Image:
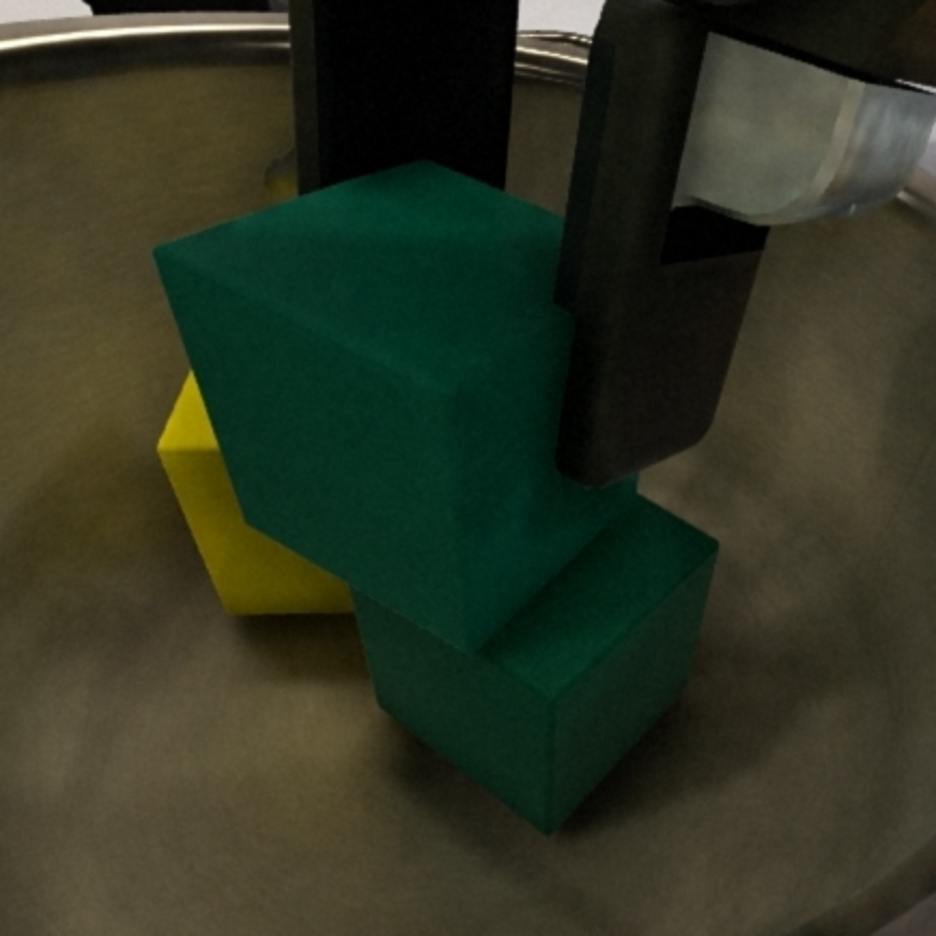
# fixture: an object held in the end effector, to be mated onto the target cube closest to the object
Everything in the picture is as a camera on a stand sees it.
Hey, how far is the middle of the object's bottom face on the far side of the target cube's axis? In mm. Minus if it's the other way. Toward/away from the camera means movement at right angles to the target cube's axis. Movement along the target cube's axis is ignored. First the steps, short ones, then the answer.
Bottom at (454, 510), target cube at (540, 544)
Gap along the axis ≈ 0.6 mm
Pushed straight on, it lands at (454, 514)
Its miss has a component of 31.4 px away from the camera
Scale that way ≈ 6.36 px/mm
Offset = 31.4 / 6.36 = 4.9 mm
Answer: 4.9

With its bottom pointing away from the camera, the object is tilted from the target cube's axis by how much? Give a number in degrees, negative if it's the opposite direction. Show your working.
Bottom at (454, 510)
20 mm back along its center line: (439, 349)
If it were straight, that would be at (438, 350)
The difference has a component of 1.0 px away from the camera
At about 6.05 px/mm, that's 1.0 / 6.05 = 0.2 mm
Its top leans asin(0.2 / 20) = 1° that way, so its bottom points towards the camera
Answer: -1

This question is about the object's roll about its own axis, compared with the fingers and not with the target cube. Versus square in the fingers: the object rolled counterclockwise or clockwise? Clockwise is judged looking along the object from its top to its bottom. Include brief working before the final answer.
Across its bottom, its midline runs from (352, 455) to (564, 569)
Square in the fingers, that would run from (365, 448) to (552, 579)
So it's rolled about 7° counterclockwise
Answer: Counterclockwise

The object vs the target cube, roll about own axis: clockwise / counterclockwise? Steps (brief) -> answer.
Across its bottom, its midline runs from (352, 455) to (564, 569)
Matched to the target cube, that would run from (361, 450) to (556, 576)
So it's rolled about 5° counterclockwise
Answer: Counterclockwise
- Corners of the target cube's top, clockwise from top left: (333, 548), (531, 426), (724, 540), (551, 703)
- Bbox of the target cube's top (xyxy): [333, 426, 724, 703]
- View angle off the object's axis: 48°
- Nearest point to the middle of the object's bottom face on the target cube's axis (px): (540, 539)
